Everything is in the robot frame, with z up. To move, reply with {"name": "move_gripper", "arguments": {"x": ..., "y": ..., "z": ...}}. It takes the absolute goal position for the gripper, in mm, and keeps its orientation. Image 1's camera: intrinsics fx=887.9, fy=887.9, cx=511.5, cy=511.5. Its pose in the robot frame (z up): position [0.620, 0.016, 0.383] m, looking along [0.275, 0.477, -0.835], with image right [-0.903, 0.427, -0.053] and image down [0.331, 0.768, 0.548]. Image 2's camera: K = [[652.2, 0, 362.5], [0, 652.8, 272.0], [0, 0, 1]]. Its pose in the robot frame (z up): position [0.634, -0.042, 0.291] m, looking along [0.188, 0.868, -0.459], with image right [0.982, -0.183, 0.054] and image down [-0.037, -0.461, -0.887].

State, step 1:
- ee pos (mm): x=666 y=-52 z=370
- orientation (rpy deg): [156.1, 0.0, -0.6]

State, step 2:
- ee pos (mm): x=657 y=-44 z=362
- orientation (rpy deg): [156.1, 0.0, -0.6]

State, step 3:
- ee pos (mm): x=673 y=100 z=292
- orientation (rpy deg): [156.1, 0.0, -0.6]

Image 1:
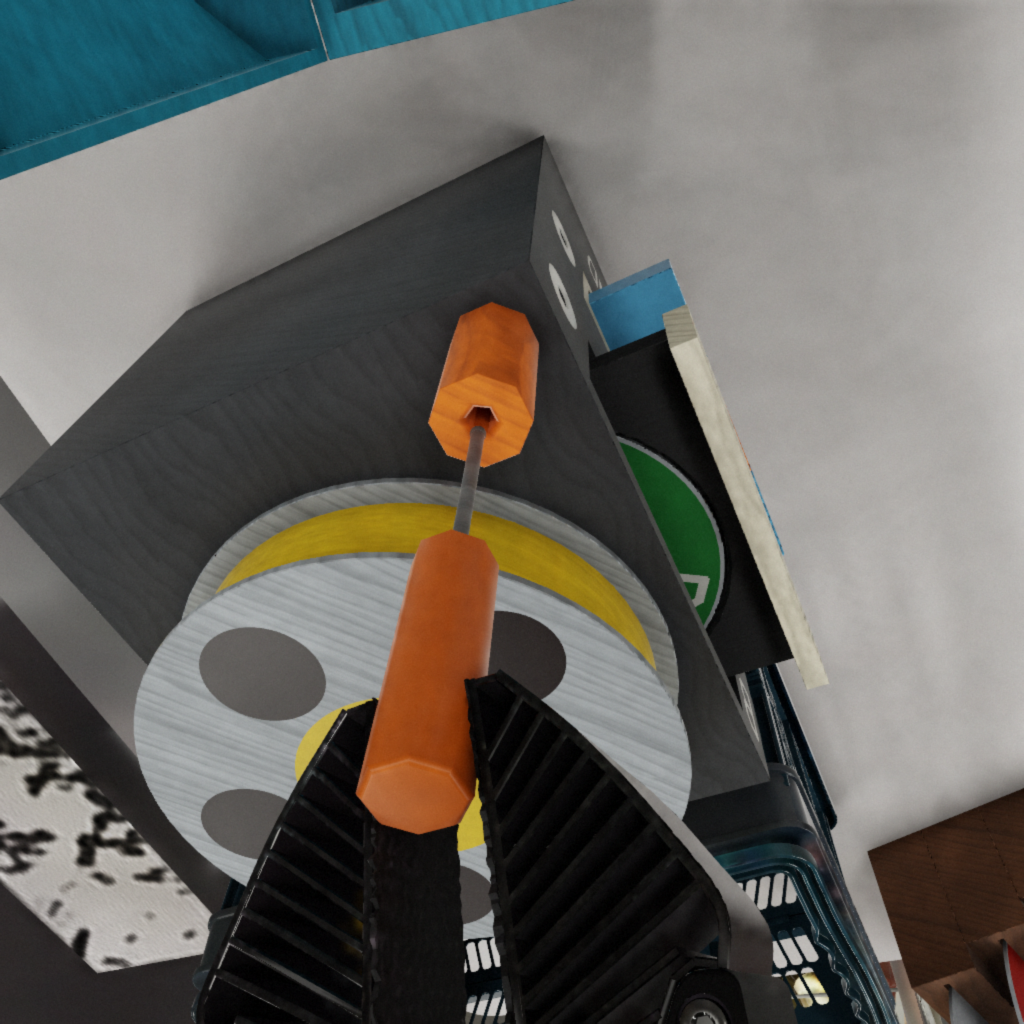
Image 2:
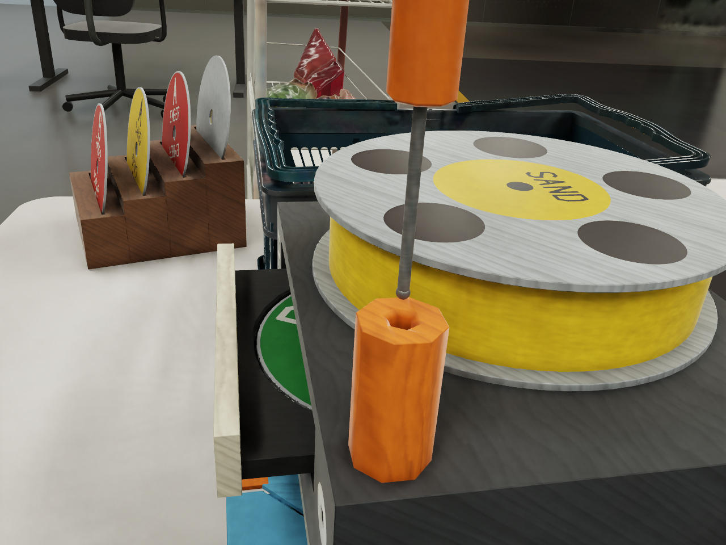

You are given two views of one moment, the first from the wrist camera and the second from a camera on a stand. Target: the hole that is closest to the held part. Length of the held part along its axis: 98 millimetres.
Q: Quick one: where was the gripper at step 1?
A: x=666 y=-52 z=370
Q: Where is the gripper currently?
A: x=673 y=100 z=292
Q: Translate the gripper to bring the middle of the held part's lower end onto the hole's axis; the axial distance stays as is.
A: {"name": "move_gripper", "arguments": {"x": 674, "y": 101, "z": 292}}
